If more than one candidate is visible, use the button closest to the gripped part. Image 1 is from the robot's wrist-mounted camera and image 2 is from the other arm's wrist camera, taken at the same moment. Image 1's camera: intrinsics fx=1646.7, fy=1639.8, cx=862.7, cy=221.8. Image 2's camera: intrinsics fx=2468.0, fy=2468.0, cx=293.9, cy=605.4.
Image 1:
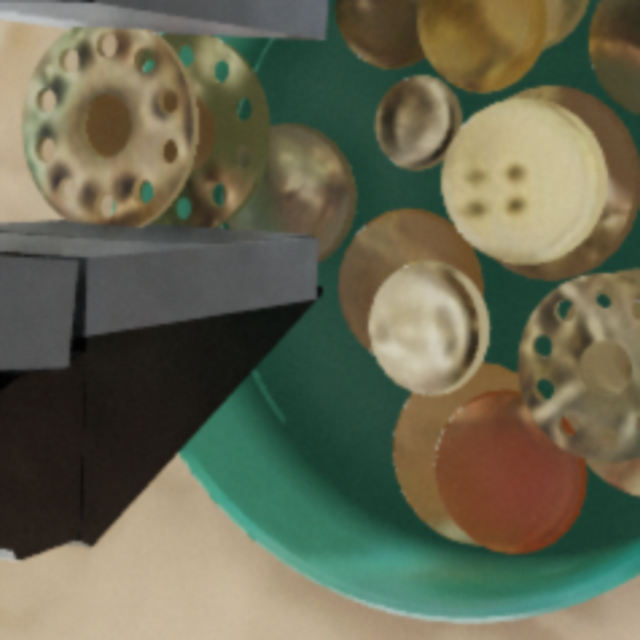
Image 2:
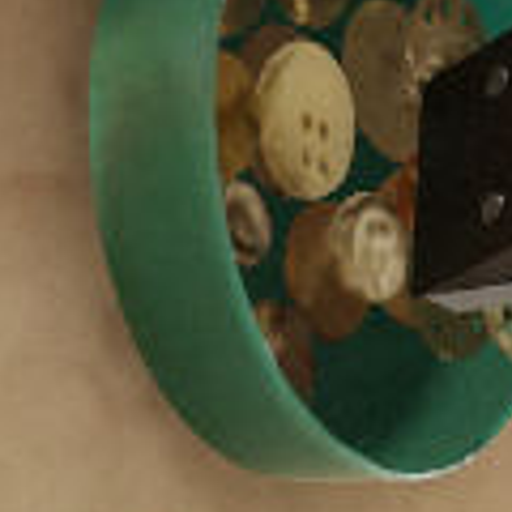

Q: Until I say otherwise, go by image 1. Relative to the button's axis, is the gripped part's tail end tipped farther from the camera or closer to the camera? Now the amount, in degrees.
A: farther, 4°
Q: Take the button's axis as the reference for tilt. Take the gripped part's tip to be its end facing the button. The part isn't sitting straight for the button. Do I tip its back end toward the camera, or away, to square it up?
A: Toward
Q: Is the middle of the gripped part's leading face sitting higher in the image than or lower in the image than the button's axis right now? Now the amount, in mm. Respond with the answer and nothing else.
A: higher, 7.1 mm
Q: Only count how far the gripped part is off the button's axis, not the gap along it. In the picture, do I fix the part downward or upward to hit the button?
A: Fix it downward in the picture.
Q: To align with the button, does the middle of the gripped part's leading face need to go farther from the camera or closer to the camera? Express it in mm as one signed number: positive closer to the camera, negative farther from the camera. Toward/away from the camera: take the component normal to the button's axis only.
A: -8.0
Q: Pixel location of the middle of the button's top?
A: [283, 197]
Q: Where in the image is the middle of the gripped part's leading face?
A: [187, 132]
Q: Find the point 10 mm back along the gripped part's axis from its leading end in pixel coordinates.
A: [116, 130]
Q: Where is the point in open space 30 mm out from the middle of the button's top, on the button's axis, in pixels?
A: [119, 200]
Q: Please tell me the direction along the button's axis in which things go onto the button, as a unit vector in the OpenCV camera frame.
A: [0.22, -0.03, 0.97]
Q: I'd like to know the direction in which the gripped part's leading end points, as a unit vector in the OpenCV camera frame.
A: [0.30, -0.02, 0.96]
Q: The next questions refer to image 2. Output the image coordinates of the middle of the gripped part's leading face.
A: [452, 275]
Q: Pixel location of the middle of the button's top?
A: [278, 369]
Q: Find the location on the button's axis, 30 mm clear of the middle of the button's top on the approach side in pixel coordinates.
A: [477, 354]
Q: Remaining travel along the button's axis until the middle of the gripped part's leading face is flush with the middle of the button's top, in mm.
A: 30.0 mm
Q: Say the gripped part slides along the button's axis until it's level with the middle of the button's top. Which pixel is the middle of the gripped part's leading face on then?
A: [252, 294]
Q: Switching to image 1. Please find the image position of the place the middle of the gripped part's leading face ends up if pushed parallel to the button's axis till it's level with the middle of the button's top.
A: [343, 139]
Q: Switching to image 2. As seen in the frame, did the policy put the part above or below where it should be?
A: Above
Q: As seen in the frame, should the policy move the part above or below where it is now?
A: Below
